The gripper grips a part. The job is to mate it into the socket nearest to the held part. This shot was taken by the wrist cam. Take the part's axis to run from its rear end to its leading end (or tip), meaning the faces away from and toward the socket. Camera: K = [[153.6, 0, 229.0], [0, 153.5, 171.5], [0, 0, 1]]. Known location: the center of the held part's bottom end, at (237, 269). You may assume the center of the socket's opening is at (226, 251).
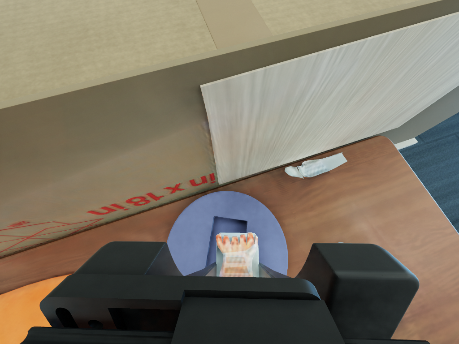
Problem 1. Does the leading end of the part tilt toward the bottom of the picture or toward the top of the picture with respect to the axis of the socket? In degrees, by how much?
Up, 5°
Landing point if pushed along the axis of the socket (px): (236, 264)
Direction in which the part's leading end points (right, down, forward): [0.04, 0.23, 0.97]
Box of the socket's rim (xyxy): [202, 215, 247, 292]
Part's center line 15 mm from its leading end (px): (237, 276)
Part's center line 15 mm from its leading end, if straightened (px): (238, 274)

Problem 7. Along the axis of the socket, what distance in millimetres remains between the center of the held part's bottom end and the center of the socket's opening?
Can't tell exactly when looking along the axis: probably 4 to 24 mm. A side view would help.
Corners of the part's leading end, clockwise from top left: (219, 232), (255, 232), (257, 310), (217, 309)

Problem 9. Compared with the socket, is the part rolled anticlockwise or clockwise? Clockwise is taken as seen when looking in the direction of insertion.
Anticlockwise

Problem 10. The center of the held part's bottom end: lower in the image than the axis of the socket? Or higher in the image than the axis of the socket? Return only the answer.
Lower

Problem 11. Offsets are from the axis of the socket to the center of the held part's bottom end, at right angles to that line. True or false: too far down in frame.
True
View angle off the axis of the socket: 10°
